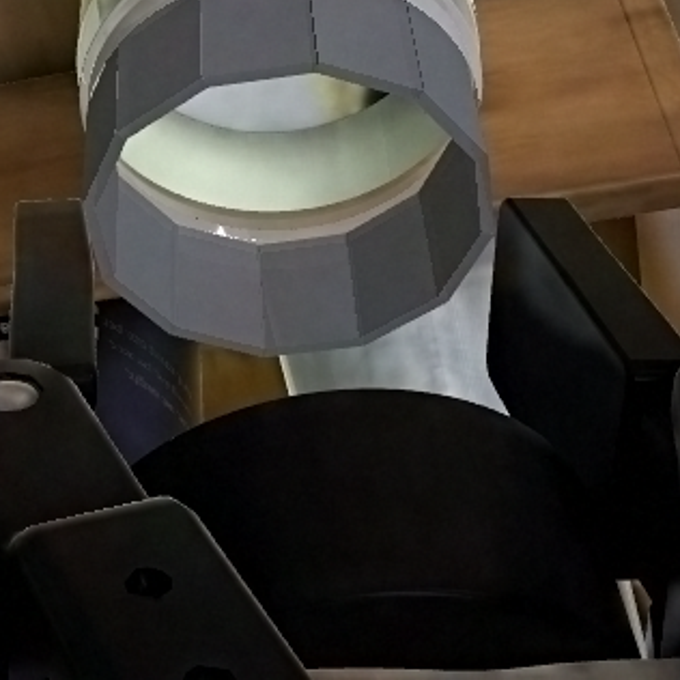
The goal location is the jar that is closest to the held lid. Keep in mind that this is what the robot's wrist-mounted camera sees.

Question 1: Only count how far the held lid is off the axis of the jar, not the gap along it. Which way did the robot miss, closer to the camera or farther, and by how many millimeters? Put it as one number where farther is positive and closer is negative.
+12.6 mm
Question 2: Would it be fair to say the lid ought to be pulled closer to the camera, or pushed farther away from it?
pulled
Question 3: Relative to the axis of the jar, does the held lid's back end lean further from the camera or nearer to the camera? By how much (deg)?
1.1 degrees nearer
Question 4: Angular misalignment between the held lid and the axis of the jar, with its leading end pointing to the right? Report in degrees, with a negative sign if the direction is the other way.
-4.5
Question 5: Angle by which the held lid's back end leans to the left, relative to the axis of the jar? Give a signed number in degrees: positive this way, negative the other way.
-4.5
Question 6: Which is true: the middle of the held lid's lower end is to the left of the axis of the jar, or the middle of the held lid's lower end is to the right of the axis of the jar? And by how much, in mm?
0.8 mm right
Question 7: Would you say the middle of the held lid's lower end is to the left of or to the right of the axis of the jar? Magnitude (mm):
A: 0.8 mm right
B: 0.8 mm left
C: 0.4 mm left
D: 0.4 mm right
A
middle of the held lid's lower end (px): (329, 562)
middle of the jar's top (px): (290, 220)
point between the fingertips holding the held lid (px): (284, 276)
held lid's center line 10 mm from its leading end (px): (347, 662)
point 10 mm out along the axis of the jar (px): (296, 293)
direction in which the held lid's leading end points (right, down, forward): [-0.06, -0.58, 0.81]
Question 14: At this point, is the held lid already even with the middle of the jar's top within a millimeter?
no
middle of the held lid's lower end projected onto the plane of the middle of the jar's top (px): (304, 302)
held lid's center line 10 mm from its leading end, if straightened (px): (338, 664)
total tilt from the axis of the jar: 4.6 degrees
